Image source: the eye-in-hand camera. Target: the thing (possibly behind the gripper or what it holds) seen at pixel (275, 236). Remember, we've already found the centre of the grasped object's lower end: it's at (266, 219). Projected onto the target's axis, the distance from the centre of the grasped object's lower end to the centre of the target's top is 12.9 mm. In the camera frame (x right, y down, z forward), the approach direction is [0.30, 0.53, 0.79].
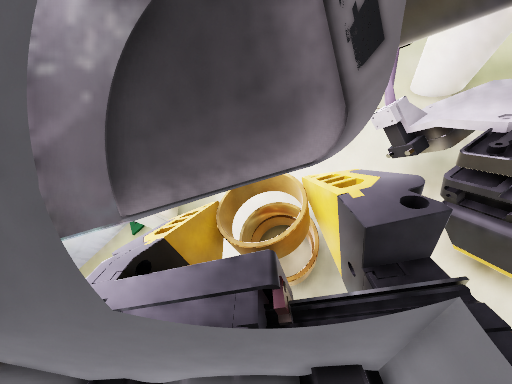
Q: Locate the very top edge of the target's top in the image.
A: (273, 201)

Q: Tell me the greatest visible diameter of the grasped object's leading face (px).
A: 83

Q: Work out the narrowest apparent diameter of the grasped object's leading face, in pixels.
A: 70

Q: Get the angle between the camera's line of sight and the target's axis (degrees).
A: 19.7

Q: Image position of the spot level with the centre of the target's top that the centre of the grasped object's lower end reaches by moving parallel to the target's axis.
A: (270, 224)

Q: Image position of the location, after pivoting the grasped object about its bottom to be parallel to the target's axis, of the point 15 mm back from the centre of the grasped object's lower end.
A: (261, 211)

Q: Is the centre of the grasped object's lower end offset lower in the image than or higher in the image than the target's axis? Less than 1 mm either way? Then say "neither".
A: Higher

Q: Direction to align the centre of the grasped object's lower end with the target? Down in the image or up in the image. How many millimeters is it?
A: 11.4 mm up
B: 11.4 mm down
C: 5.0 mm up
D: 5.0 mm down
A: B

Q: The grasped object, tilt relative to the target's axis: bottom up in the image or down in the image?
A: Down

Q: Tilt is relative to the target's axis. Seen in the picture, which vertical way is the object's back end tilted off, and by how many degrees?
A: Up, 10.0°

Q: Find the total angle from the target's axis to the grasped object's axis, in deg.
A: 10.0
